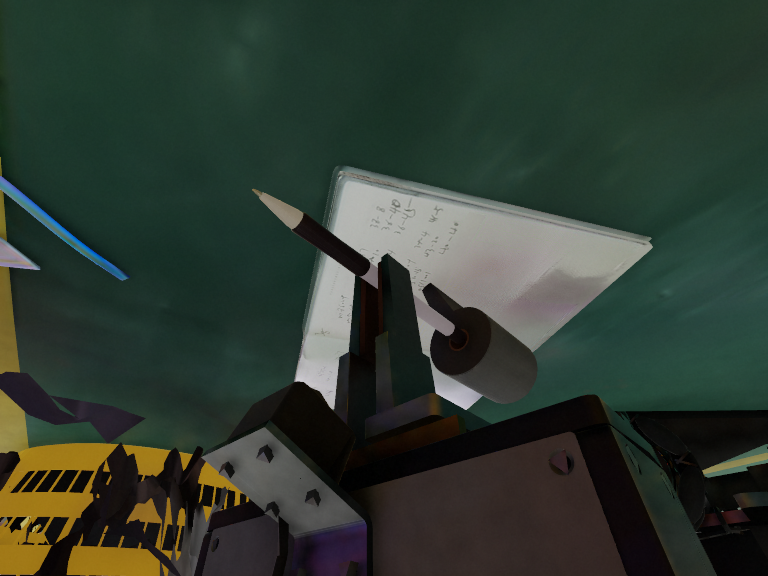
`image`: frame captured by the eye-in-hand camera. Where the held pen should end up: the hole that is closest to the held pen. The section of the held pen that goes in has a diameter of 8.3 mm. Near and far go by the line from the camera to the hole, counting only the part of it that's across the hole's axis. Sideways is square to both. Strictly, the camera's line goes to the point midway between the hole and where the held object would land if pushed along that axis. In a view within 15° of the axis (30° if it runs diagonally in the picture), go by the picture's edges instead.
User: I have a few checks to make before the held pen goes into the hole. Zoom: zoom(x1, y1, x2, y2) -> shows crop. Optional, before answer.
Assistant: zoom(400, 290, 500, 390)
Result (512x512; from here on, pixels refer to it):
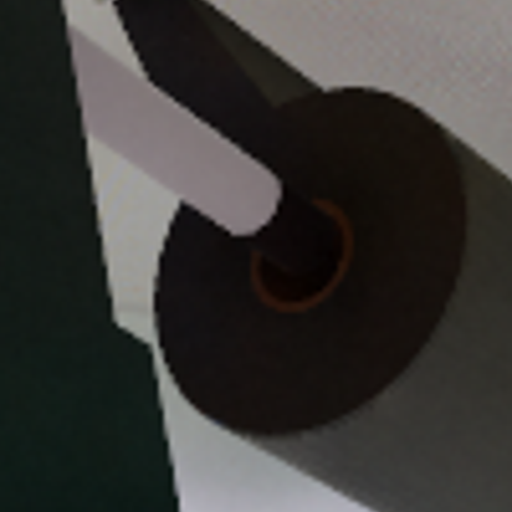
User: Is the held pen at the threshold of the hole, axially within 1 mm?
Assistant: yes
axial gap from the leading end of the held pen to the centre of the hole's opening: 0 mm
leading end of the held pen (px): (308, 244)
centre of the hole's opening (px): (300, 254)
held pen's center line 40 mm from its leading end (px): (92, 89)
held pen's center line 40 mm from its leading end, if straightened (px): (83, 91)
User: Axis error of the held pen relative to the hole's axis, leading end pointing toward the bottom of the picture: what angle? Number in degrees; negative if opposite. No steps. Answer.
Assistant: 1
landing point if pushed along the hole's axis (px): (309, 244)
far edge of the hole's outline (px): (269, 233)
